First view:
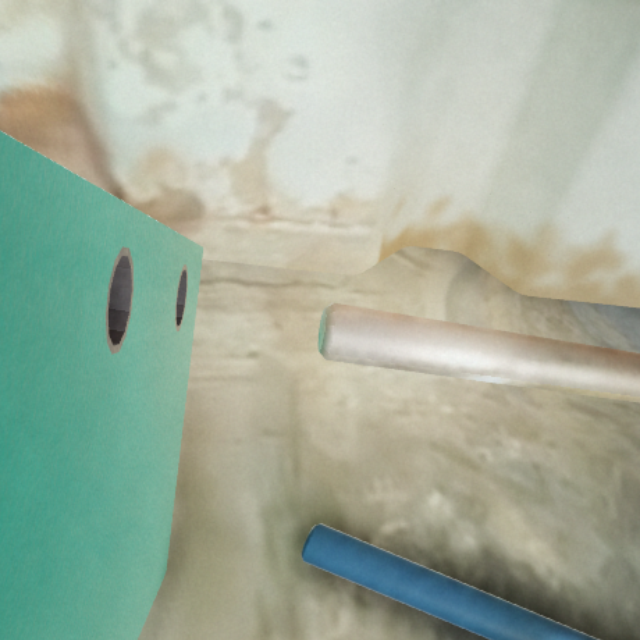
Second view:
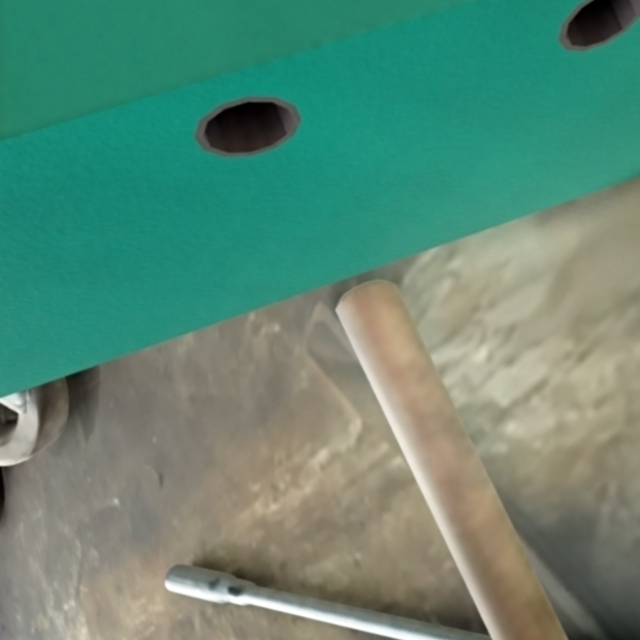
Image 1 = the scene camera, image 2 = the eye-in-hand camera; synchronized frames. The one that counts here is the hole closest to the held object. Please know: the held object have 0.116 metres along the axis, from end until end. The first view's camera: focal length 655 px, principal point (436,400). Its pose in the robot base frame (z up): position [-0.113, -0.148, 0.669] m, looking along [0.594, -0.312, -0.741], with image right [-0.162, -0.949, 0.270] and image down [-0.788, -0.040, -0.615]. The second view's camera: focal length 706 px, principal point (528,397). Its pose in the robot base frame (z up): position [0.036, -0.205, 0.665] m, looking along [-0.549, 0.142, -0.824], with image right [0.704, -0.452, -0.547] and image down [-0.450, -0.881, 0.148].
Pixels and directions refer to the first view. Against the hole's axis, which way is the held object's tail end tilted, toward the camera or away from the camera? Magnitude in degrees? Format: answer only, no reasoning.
Away, 4°

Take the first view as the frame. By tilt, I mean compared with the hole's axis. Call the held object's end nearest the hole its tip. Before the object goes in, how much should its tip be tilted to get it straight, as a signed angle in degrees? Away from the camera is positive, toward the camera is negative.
+4°

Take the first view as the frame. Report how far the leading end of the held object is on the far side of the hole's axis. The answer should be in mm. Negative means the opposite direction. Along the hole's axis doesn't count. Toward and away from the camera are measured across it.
7

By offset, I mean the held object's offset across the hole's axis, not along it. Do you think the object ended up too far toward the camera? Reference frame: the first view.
No
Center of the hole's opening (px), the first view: (120,300)
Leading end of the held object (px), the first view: (321,330)
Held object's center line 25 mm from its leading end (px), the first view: (457,350)
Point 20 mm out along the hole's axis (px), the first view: (258,321)
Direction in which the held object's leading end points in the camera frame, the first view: [-0.94, -0.12, -0.32]
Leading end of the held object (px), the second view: (363,291)
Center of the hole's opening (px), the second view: (249,128)
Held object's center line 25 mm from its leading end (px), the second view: (433,438)
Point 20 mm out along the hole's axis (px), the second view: (293,245)
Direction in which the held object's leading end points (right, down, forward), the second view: [-0.44, -0.89, 0.07]
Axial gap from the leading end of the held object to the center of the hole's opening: 30 mm
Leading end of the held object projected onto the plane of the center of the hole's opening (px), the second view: (294,114)
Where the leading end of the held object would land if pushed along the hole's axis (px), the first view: (131,301)

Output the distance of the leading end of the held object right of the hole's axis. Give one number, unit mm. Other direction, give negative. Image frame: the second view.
7
